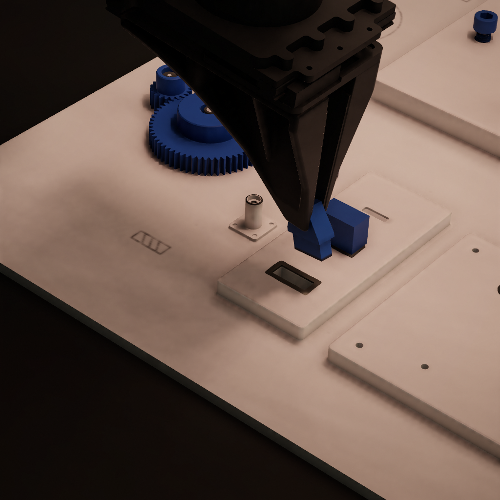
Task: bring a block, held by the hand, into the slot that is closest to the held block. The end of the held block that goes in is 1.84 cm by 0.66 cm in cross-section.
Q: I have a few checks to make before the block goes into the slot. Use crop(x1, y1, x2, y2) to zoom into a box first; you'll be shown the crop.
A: crop(240, 190, 370, 320)
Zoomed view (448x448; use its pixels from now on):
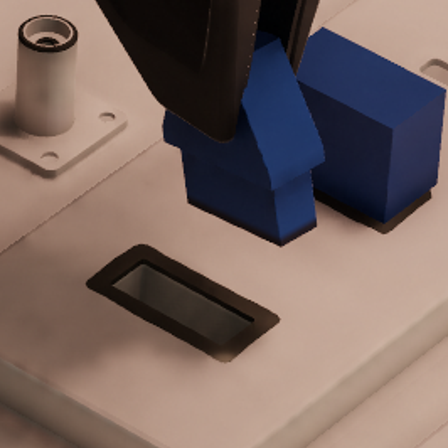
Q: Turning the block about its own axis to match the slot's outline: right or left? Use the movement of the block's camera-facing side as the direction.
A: right
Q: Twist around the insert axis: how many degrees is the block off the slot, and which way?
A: 9°, clockwise
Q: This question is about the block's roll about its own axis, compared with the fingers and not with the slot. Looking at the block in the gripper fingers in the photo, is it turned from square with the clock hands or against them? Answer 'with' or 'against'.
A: with
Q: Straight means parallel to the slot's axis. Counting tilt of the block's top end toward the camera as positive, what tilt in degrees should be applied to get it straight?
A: 7°
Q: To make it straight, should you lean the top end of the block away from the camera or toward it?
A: toward
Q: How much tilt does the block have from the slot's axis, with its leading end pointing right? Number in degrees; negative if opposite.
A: 10
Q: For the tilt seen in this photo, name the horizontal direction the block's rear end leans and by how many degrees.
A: Left, 10°
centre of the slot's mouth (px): (181, 301)
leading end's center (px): (252, 214)
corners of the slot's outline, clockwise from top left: (107, 283), (143, 257), (257, 319), (221, 346)
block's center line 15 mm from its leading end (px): (238, 115)
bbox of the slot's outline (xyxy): [107, 257, 257, 346]
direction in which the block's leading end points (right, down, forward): [0.14, 0.86, 0.50]
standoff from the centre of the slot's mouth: 15.3 mm
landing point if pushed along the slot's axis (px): (245, 305)
